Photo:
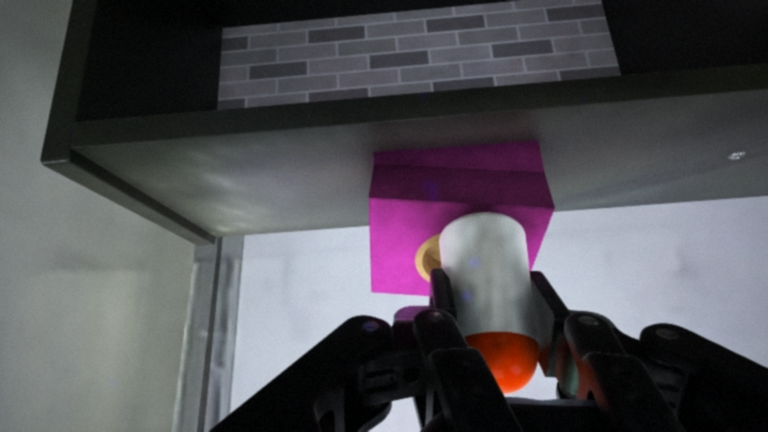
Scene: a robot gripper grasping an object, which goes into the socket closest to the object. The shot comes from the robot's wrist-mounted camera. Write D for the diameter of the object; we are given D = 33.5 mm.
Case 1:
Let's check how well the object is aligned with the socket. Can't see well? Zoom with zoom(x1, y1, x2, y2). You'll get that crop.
zoom(358, 22, 768, 432)
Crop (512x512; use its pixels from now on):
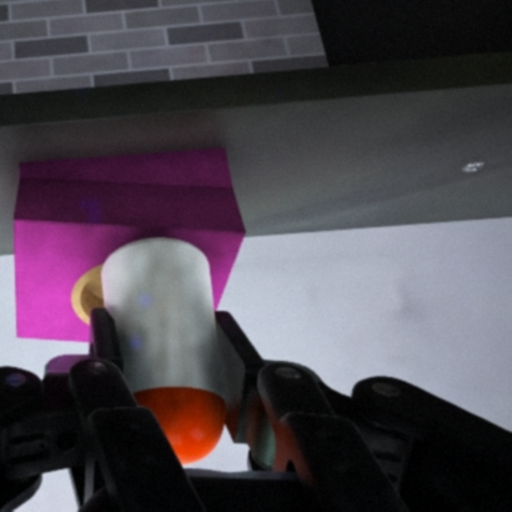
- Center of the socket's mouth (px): [130, 299]
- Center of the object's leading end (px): [153, 265]
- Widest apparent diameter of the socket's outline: 102 px
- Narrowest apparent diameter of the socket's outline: 65 px
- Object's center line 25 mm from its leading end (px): [161, 335]
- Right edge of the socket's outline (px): [182, 296]
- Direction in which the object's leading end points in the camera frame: [0.04, -0.80, 0.60]
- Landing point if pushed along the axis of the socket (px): [151, 250]
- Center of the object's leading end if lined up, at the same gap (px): [131, 314]
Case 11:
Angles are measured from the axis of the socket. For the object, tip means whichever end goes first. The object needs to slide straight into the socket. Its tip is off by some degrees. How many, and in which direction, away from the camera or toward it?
9 degrees, toward the camera.
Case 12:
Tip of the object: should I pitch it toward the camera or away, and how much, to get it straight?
Away, 9°
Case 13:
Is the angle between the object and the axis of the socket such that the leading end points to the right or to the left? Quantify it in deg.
0°
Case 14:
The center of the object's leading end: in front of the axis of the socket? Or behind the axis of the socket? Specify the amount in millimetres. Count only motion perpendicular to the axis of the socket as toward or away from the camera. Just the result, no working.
24.5 mm in front
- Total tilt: 9°
